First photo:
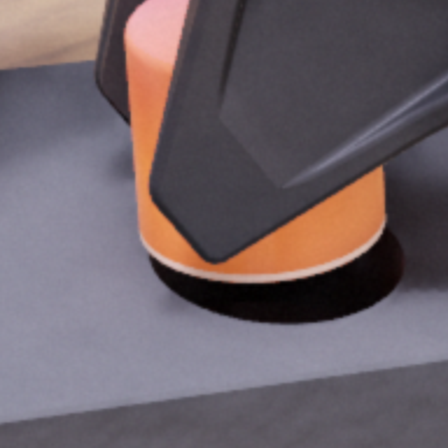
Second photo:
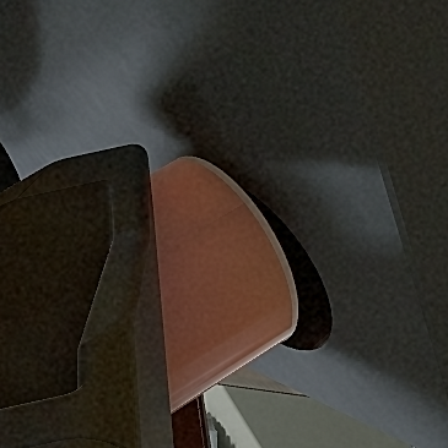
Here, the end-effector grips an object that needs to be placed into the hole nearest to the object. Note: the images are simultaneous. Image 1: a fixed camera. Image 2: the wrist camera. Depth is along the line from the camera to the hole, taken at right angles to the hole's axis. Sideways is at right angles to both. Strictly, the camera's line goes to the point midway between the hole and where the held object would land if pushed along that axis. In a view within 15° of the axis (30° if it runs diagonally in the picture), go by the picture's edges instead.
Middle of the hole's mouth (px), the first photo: (276, 254)
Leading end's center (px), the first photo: (262, 224)
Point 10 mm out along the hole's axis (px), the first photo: (281, 176)
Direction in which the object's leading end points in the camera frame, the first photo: [0.03, 0.85, 0.52]
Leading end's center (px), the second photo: (230, 249)
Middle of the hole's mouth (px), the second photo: (251, 263)
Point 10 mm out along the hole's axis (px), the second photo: (197, 308)
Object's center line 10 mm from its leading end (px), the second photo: (168, 287)
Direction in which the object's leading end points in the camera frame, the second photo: [0.76, -0.45, 0.47]
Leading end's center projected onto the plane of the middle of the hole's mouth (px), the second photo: (240, 241)
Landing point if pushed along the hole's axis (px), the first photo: (261, 238)
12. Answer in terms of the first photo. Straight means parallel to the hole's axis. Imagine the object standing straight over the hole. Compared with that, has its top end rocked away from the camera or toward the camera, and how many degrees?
Away from the camera, 3.1 degrees.
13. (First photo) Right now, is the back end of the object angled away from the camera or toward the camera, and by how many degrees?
Away from the camera, 3.1 degrees
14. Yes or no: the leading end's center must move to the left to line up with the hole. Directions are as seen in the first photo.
No
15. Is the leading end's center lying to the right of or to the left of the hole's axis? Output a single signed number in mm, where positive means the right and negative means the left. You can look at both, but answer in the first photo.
-1.8
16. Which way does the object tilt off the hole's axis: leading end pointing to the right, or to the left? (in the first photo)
Right
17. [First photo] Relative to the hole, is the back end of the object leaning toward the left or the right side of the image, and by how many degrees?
Toward the left side, 6.3 degrees
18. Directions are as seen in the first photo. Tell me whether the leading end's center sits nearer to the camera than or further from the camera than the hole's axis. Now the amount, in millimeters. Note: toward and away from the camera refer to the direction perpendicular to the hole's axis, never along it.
Further, 3.1 mm
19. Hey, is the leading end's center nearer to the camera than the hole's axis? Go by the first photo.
No
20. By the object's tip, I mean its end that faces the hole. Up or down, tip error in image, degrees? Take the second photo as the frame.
Down 7.0°
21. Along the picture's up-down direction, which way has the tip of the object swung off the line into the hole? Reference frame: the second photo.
Downward
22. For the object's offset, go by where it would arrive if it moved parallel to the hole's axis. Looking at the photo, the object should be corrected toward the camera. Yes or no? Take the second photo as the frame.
No
